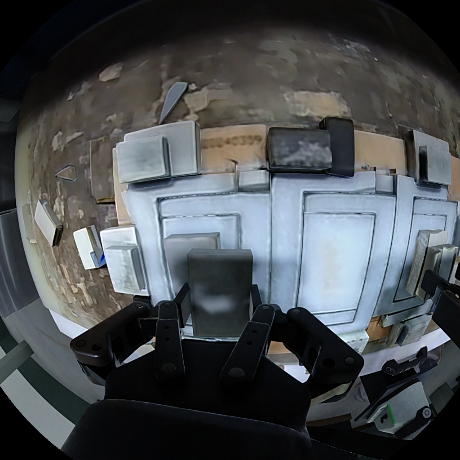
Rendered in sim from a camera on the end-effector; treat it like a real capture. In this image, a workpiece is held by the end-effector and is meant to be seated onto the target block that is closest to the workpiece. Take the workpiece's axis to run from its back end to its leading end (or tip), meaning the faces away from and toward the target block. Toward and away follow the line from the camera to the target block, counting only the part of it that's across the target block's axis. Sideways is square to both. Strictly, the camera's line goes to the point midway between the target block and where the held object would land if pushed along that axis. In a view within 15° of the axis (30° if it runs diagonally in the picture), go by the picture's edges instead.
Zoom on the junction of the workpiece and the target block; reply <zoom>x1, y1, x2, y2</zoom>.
<zoom>130, 180, 340, 390</zoom>
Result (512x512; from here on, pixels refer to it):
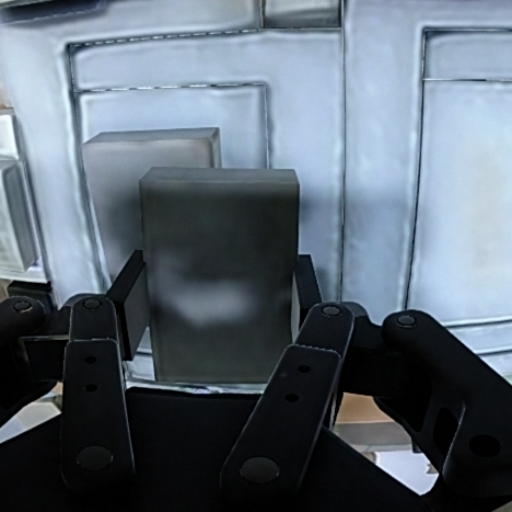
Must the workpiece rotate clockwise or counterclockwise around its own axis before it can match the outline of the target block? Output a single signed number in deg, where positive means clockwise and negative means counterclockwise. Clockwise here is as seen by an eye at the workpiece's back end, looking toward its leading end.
-2.9
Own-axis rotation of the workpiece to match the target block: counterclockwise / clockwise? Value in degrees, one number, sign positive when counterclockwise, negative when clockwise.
+2.9
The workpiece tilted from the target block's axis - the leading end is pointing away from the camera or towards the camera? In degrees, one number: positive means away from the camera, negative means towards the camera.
+7.2
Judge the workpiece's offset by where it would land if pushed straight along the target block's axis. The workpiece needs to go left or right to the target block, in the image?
Left
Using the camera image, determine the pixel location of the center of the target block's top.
[155, 240]
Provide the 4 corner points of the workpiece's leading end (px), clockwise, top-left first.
[149, 165], [297, 167], [289, 357], [163, 353]
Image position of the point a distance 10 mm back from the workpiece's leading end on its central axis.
[222, 284]
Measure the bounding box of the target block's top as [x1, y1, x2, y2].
[80, 138, 228, 327]
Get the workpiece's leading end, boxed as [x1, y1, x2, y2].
[149, 165, 297, 357]
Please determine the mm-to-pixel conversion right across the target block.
2.5
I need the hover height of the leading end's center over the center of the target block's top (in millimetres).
11.7
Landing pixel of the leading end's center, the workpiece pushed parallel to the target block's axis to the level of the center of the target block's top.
[229, 255]
